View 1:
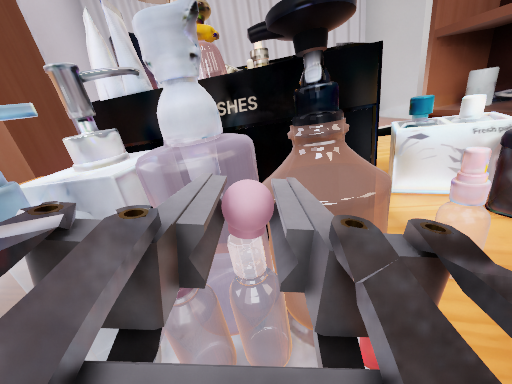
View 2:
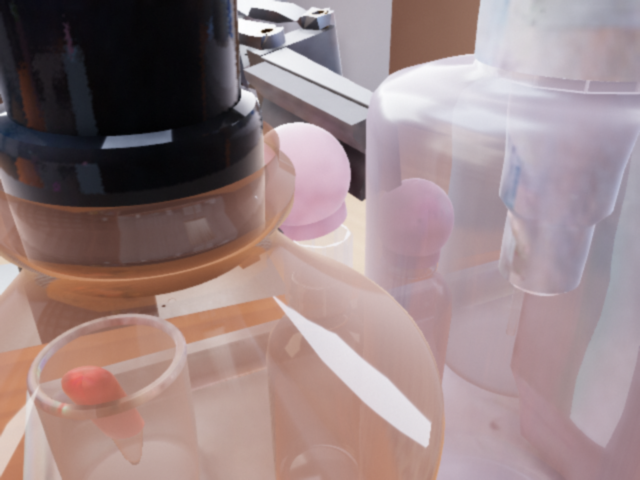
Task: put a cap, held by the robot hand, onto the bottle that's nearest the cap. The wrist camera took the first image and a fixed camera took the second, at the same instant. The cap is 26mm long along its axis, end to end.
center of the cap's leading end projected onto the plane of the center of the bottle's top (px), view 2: [311, 234]
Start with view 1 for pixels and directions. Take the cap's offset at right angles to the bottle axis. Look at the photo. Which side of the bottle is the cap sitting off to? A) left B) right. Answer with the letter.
B
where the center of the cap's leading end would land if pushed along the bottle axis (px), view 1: [248, 235]
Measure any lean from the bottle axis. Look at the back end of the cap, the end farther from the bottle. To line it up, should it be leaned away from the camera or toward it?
Away
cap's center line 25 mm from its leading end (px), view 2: [286, 130]
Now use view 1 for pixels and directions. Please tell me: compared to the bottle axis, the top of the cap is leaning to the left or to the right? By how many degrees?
right, 13°
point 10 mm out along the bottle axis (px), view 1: [240, 219]
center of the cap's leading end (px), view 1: [246, 228]
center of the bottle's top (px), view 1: [244, 235]
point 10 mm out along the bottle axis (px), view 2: [317, 197]
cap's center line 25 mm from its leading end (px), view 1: [249, 182]
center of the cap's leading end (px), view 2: [310, 220]
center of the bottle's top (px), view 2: [317, 232]
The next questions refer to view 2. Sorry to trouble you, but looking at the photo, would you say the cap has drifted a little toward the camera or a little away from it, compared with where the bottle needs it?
toward
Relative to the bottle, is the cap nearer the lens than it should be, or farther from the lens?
Nearer
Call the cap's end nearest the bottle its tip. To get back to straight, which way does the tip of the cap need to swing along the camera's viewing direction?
Toward the camera
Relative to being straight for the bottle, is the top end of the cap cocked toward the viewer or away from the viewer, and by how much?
Toward the viewer, 6°
